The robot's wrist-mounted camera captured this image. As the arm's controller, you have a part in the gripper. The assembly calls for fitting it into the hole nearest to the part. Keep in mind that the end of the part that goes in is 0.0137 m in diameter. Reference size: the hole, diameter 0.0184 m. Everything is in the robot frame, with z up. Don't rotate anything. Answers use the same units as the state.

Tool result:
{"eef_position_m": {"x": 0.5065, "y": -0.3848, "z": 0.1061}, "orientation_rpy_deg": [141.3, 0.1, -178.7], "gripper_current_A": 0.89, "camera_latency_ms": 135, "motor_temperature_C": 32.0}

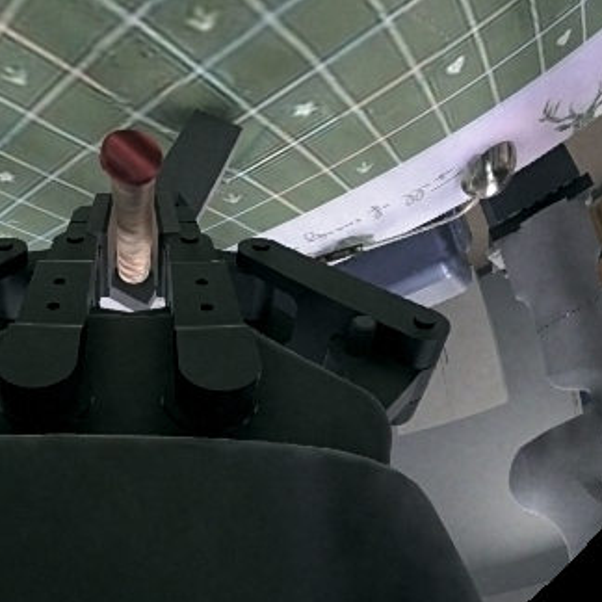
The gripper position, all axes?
{"x": 0.5065, "y": -0.3848, "z": 0.1061}
